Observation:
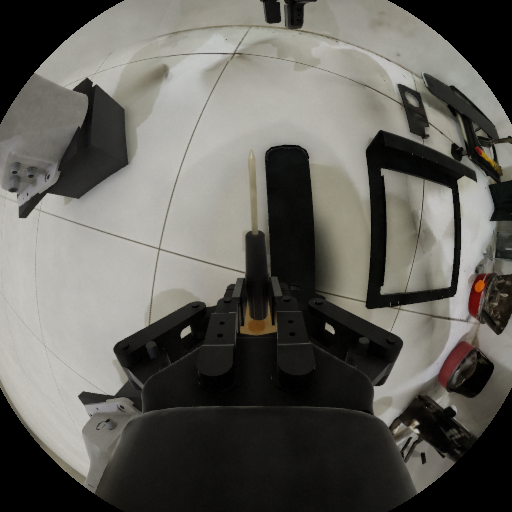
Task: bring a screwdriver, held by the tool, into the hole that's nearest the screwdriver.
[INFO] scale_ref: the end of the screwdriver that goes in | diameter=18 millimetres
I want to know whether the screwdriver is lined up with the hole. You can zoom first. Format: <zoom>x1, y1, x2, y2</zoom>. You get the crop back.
<zoom>220, 240, 330, 350</zoom>
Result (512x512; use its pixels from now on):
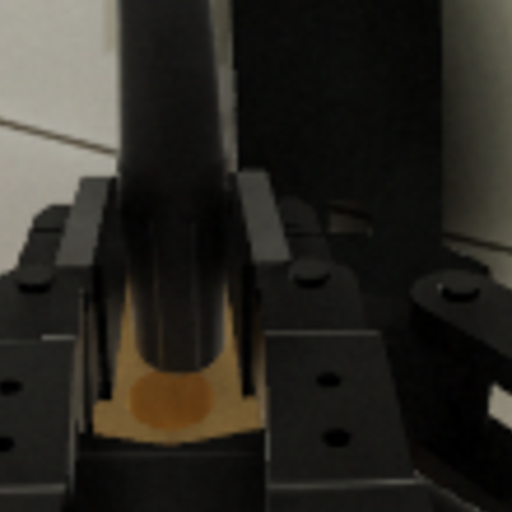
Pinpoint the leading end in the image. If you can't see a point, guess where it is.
(180, 347)
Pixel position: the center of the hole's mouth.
(170, 398)
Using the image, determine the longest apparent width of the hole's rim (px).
87 px
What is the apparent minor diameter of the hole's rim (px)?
62 px
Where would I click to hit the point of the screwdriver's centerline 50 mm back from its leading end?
(171, 148)
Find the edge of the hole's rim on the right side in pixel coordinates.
(215, 396)
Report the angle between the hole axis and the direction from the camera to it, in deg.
44°
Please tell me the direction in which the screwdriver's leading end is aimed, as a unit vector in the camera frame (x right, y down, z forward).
[0.04, 0.83, 0.55]
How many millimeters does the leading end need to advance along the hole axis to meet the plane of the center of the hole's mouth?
21 mm
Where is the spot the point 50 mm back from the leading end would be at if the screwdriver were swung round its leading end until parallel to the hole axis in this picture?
(170, 125)
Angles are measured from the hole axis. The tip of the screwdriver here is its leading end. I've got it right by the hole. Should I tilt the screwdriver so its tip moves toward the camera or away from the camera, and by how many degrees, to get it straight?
Tip toward the camera, 8°
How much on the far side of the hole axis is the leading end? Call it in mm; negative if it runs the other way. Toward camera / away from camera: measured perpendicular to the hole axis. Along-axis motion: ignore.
-6
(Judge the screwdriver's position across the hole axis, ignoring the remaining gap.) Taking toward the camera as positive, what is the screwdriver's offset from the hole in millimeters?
6 mm
